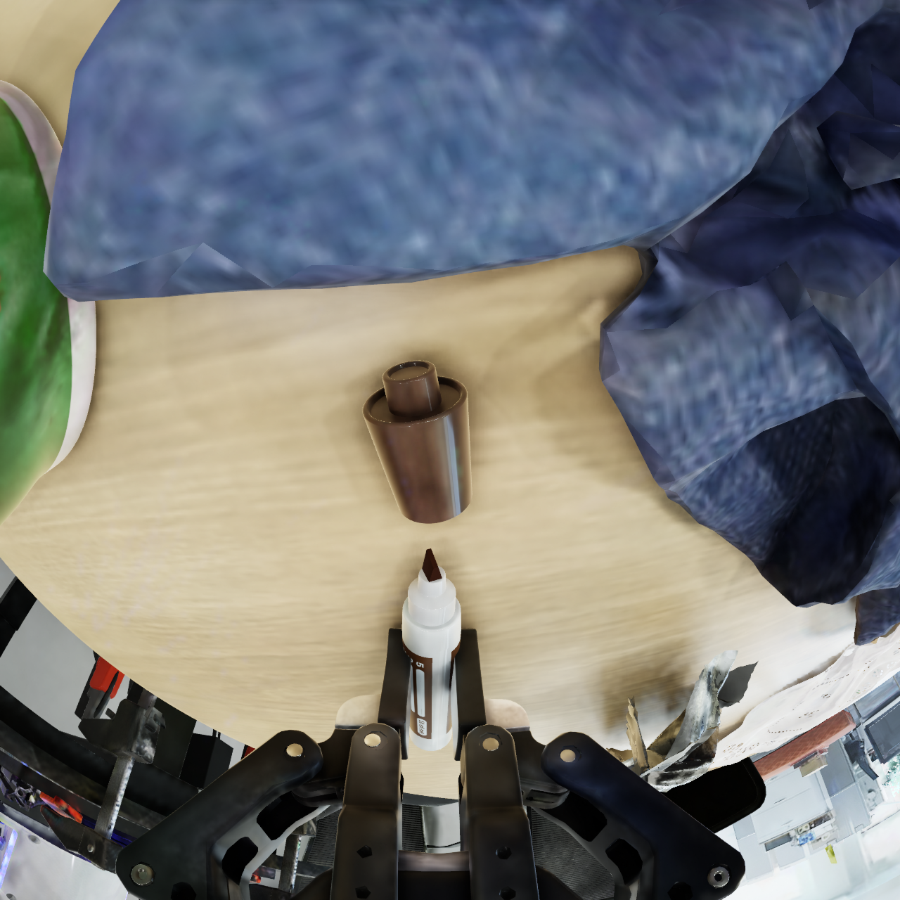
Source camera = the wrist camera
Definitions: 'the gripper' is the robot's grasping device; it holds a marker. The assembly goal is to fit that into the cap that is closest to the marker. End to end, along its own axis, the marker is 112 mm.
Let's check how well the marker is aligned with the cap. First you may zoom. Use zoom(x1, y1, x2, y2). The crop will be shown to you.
zoom(290, 440, 510, 660)
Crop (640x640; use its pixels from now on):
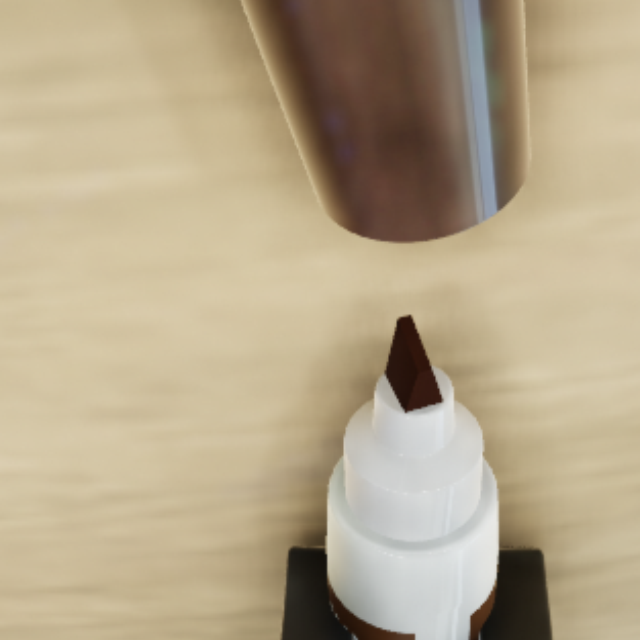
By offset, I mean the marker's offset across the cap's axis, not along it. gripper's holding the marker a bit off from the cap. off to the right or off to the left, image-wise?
to the left
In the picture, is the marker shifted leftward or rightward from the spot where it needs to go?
It's shifted leftward.
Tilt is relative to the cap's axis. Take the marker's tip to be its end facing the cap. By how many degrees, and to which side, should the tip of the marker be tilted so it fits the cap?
10° to the left
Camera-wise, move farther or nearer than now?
Nearer
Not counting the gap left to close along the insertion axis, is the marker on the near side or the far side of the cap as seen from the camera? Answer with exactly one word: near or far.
far
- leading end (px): (412, 331)
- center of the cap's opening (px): (423, 169)
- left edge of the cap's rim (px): (325, 191)
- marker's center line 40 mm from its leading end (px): (409, 595)
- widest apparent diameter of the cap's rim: 197 px
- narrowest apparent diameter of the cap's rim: 123 px
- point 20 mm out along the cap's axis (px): (463, 358)
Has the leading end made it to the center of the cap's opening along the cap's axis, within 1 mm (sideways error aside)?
no
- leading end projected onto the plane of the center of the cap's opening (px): (367, 148)
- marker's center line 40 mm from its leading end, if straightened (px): (478, 586)
